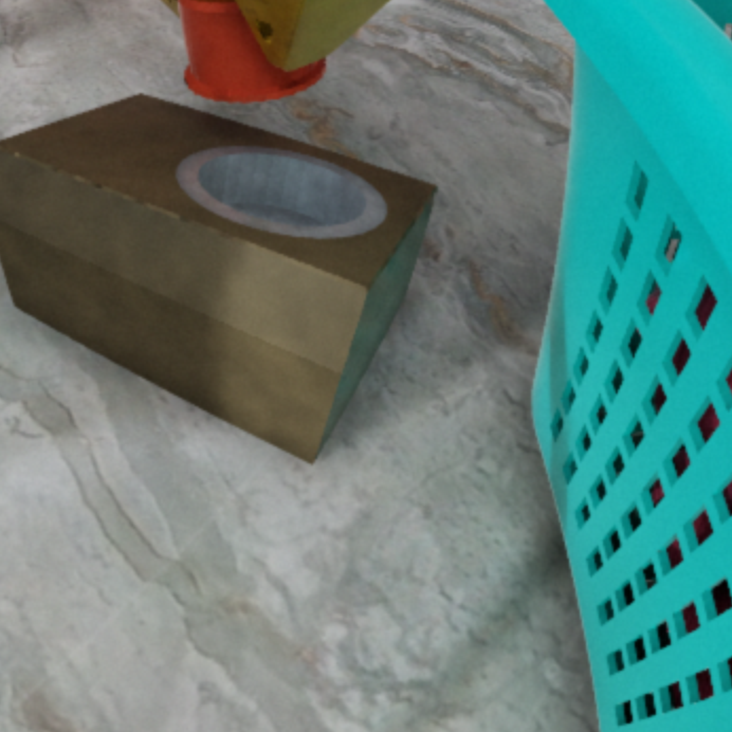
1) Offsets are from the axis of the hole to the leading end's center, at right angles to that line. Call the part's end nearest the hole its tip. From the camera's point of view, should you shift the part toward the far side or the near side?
The near side

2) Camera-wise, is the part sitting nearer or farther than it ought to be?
farther

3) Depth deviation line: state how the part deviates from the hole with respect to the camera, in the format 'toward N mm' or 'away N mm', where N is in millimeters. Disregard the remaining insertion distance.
away 23 mm

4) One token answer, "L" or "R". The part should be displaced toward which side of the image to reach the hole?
R

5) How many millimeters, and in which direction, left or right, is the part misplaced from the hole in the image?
10 mm, left

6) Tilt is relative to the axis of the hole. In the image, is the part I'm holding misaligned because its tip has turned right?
Yes

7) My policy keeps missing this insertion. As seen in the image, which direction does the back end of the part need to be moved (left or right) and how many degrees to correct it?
Right, 14 degrees

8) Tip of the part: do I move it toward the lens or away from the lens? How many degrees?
Toward the lens, 11°

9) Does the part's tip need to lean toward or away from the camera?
It needs to lean toward the camera.
